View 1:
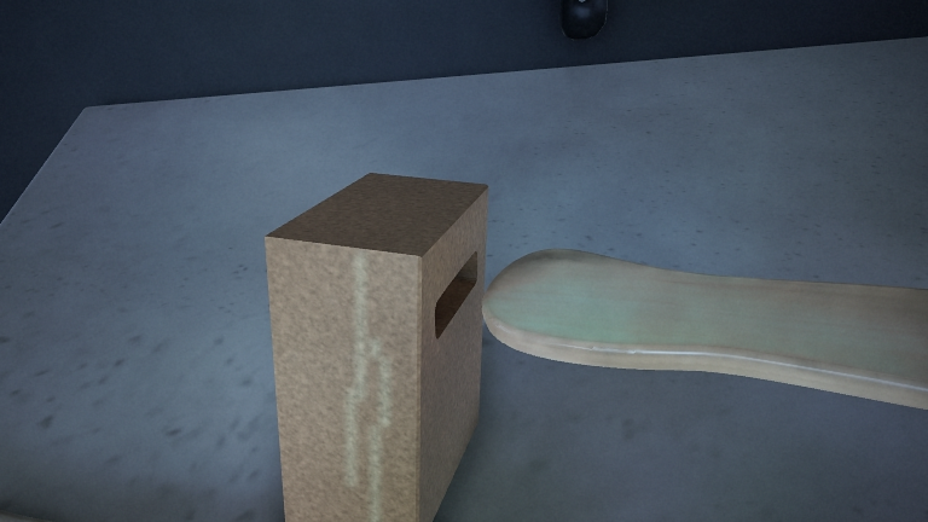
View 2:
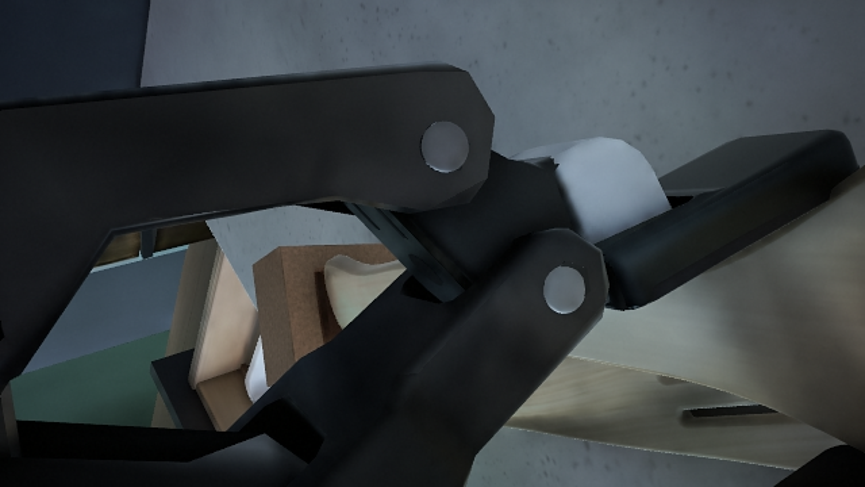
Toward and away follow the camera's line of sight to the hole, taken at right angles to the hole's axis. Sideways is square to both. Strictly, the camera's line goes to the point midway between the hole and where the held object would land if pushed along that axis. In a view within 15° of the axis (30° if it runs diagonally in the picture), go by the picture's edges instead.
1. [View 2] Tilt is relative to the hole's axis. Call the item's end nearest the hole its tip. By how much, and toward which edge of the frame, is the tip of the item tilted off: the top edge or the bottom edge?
10° toward the top edge

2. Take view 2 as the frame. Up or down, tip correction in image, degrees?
Down 10°

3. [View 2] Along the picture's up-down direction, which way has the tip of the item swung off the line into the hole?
Upward

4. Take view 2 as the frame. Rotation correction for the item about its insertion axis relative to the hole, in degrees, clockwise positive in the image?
+15

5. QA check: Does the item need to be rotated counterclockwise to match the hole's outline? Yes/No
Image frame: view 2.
No

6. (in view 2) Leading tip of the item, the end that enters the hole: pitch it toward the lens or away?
Toward the lens

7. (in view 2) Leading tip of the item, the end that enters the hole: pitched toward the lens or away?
Away

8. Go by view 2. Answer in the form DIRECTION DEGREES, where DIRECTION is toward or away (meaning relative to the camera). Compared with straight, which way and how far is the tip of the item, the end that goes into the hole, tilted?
away 12

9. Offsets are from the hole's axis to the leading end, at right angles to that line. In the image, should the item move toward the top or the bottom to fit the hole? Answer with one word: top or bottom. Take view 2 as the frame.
bottom

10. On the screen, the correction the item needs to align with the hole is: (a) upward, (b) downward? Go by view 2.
(b) downward
